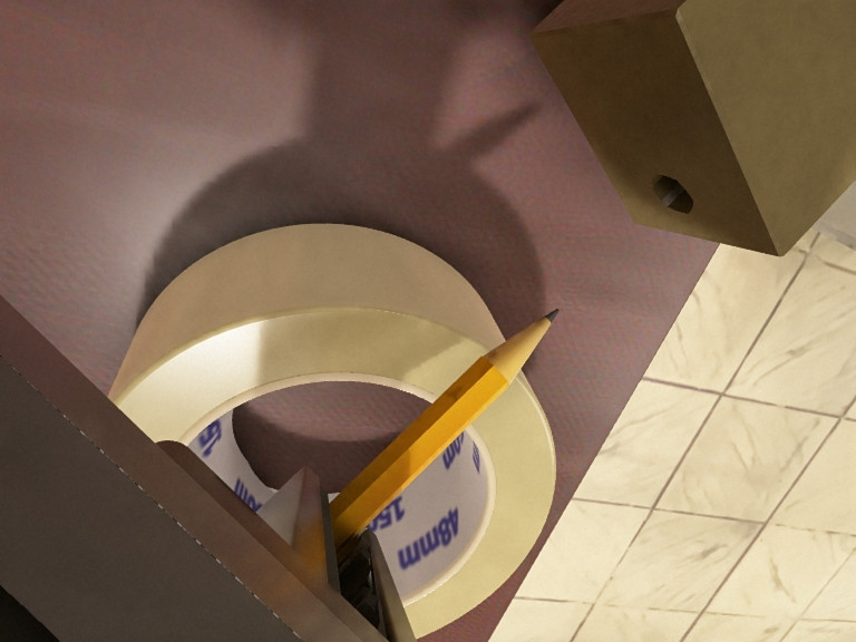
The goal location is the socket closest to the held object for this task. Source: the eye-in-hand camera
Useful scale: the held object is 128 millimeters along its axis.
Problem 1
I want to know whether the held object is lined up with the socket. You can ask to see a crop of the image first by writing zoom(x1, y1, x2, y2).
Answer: zoom(400, 70, 770, 440)
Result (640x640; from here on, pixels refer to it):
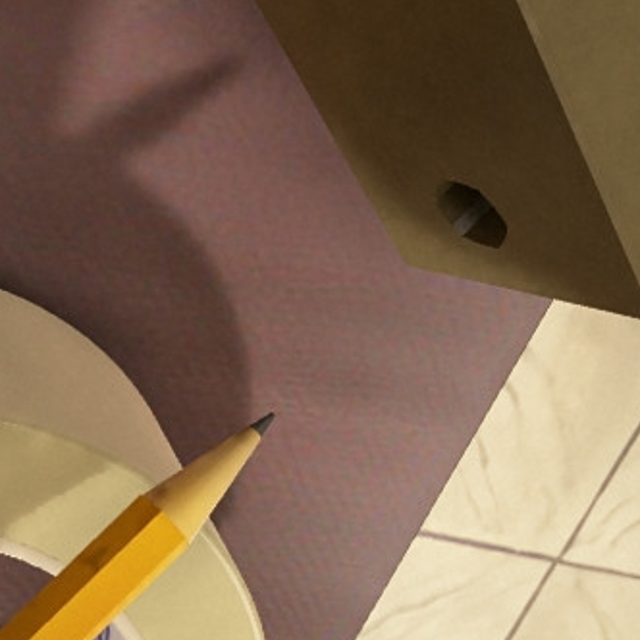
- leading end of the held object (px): (273, 414)
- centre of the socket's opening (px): (469, 214)
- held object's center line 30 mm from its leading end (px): (79, 603)
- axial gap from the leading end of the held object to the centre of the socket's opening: 34.8 mm
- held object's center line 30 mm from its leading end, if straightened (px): (83, 607)
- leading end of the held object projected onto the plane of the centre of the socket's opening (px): (482, 201)

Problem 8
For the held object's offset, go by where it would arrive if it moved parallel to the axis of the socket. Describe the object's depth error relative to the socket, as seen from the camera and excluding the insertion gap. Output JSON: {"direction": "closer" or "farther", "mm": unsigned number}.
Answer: {"direction": "closer", "mm": 4.1}

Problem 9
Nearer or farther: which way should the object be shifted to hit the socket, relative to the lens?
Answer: Farther

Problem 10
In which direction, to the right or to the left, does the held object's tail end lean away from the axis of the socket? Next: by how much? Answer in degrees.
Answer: left, 1 degree

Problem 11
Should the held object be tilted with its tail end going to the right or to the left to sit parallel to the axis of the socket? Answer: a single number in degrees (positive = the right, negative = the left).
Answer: 1

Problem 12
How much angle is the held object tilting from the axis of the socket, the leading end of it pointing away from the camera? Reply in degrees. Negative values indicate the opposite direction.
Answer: 0
